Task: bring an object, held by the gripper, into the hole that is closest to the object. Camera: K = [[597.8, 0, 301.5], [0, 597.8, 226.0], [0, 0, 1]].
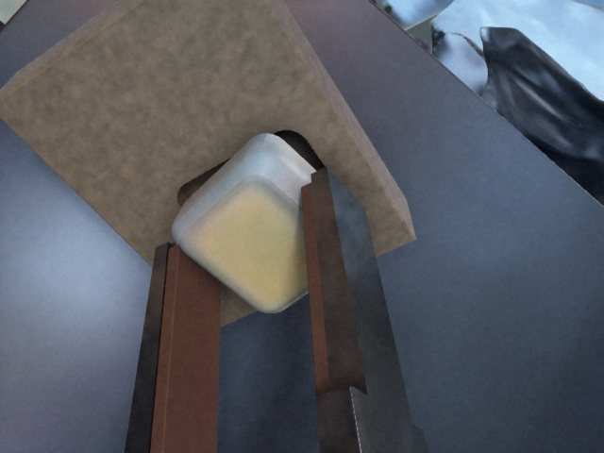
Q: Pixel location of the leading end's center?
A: [273, 216]

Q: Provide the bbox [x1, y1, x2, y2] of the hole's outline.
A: [167, 121, 370, 287]

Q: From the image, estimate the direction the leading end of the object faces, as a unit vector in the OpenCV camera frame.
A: [0.14, -0.57, 0.81]

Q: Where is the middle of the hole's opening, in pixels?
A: [271, 212]

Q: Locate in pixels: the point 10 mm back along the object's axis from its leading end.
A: [264, 241]

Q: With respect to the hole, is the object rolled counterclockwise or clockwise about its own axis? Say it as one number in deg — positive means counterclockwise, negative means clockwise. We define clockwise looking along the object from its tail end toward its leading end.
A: 14

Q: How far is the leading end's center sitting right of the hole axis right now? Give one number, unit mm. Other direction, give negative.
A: 0.5

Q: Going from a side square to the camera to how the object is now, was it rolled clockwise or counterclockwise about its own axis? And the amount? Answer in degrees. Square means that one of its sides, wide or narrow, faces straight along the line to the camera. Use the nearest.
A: Clockwise, 28 degrees

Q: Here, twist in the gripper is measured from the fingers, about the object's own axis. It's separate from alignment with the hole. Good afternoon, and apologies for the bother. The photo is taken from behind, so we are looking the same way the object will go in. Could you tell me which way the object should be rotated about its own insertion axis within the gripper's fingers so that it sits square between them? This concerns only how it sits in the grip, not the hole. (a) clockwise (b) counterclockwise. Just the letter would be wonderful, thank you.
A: a

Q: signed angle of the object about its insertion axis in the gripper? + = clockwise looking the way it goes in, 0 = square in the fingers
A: -14°

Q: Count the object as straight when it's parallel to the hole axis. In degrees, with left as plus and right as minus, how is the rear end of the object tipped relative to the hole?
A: +8°

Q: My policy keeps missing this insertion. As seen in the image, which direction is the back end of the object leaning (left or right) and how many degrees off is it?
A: Left, 8 degrees

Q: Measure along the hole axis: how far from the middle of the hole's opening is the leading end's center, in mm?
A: 3.7 mm

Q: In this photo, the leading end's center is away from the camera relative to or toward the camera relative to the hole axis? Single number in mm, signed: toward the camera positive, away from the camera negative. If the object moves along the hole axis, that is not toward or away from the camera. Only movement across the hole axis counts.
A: 1.8
